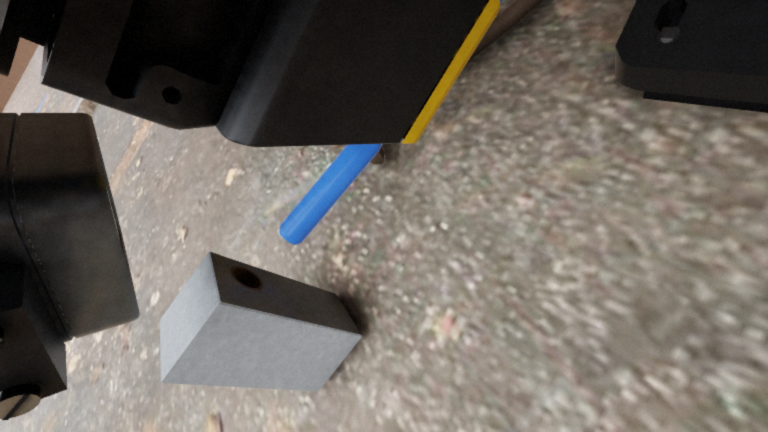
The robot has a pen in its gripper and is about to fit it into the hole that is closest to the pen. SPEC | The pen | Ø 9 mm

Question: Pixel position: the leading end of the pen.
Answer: [287, 238]

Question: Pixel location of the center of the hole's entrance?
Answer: [247, 277]

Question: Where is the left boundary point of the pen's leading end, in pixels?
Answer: [277, 230]

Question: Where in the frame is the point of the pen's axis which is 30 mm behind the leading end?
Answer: [345, 168]

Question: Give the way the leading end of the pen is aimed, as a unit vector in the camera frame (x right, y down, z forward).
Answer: [-0.64, 0.76, 0.04]

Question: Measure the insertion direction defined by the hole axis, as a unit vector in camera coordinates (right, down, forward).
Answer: [-0.61, 0.79, 0.09]

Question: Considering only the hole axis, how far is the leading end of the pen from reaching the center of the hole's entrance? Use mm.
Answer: 17.9 mm

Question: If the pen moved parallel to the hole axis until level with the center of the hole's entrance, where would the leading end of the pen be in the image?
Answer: [257, 279]

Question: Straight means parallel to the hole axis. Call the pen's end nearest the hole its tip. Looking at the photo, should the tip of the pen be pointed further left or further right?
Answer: It should be pointed further right.

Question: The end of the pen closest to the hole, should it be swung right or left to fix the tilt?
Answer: It should be swung right.

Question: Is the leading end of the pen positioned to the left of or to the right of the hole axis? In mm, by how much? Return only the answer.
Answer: right, 2.9 mm

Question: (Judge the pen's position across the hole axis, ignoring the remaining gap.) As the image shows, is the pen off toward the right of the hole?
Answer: Yes

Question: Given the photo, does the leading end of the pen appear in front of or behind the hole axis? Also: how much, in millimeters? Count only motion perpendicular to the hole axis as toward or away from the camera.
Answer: behind, 2.7 mm

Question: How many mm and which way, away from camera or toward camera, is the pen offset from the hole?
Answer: 2.7 mm away from the camera.

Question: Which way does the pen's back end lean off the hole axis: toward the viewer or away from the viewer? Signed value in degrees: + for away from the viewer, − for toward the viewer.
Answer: +2

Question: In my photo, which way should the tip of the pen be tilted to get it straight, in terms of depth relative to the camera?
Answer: Away from the camera
